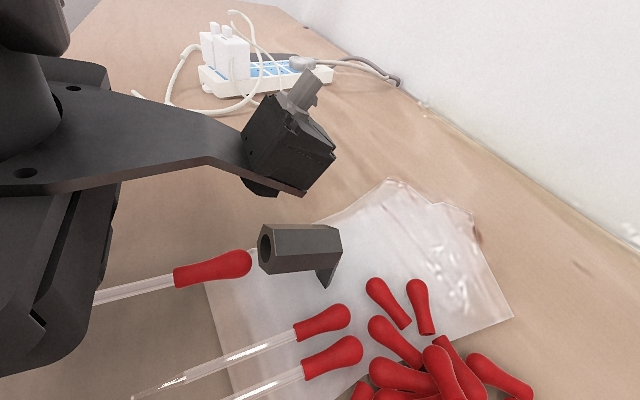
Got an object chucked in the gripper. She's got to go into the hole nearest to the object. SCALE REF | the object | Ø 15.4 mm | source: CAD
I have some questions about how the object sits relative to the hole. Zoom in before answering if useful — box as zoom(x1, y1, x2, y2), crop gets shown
zoom(140, 180, 320, 360)
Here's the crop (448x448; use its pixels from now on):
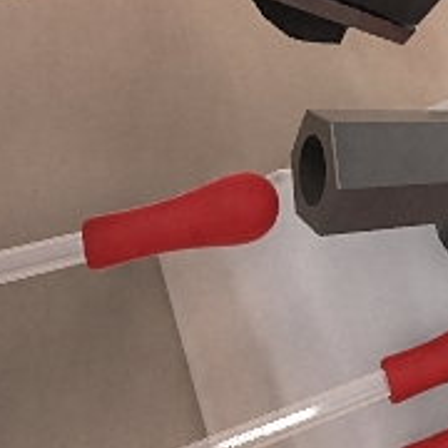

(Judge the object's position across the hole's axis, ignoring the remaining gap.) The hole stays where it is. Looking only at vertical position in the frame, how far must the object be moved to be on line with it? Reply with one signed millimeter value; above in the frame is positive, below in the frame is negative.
+5.8 mm

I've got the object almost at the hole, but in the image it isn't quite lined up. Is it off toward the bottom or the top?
bottom

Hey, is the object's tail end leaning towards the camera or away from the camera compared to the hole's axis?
Away

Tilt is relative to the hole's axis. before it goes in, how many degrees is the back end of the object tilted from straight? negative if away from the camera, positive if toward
-14°

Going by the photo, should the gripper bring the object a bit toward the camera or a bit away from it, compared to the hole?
A bit toward the camera, 3.3 mm.

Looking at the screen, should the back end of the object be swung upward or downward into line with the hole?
upward

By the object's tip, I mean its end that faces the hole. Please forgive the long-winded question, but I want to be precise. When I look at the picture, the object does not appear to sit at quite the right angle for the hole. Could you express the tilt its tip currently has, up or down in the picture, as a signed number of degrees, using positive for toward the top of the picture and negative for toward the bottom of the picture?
+10°
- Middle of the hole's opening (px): [311, 170]
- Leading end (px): [278, 198]
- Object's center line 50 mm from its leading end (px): [15, 263]
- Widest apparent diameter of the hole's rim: 72 px
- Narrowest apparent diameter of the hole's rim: 27 px
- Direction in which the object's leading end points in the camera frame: [0.91, -0.16, 0.38]
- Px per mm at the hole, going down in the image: 4.5
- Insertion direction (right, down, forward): [0.83, 0.07, 0.56]
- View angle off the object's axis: 85°
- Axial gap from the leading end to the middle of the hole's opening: 6.5 mm
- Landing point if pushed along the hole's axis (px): [306, 196]
